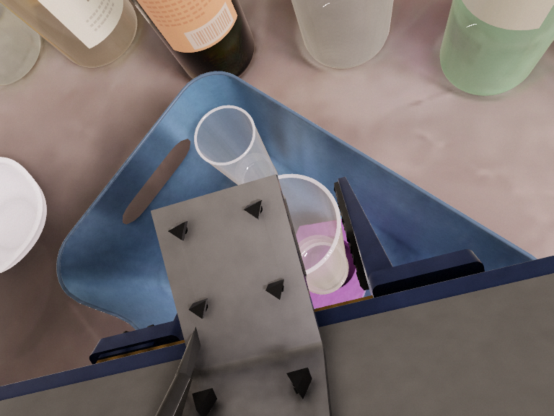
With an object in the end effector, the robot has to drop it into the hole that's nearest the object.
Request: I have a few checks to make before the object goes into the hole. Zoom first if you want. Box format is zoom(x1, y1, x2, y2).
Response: zoom(260, 230, 380, 350)
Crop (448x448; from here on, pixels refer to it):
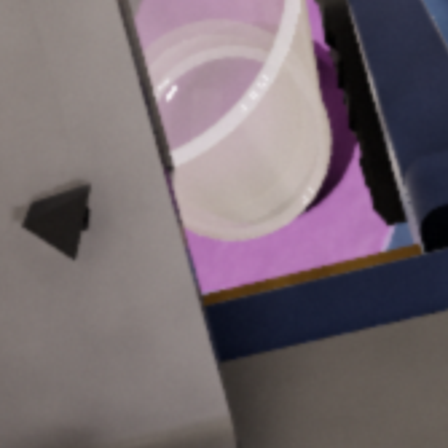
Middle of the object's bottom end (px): (233, 142)
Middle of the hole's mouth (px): (255, 121)
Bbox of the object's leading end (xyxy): [137, 47, 331, 241]
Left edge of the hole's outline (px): (155, 124)
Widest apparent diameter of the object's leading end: 195 px
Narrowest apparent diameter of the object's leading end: 192 px
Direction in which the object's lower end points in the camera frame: [0.25, 0.31, 0.92]
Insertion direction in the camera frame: [0.21, 0.24, 0.95]
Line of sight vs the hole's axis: 8 deg
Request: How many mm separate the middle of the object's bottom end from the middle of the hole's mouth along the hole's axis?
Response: Hard to tell when looking along the axis: roughly 0 to 16 mm. A side view would help.
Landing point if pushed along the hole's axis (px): (235, 144)
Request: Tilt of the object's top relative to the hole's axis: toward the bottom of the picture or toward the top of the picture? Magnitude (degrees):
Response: Up, 4 deg
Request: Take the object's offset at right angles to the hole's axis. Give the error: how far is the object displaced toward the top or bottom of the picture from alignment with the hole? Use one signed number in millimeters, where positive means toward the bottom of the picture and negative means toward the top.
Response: +4 mm
